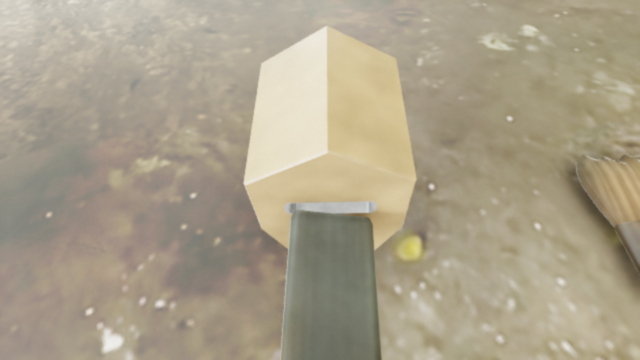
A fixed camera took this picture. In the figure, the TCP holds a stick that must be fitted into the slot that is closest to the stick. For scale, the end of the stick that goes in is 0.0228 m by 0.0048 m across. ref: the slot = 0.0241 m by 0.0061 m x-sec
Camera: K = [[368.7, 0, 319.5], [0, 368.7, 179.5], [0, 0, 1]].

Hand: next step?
Twist the stick 13° counterclockwise, as seen from its back end. Then push it straight in.
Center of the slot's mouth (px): [330, 208]
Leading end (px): [331, 216]
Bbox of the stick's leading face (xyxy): [290, 208, 373, 223]
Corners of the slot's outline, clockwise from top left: [286, 203], [374, 201], [372, 212], [289, 214]
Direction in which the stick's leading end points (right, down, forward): [0.02, -0.83, 0.56]
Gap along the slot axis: 3 mm
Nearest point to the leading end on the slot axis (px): [330, 216]
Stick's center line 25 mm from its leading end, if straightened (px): [333, 308]
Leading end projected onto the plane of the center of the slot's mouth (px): [331, 208]
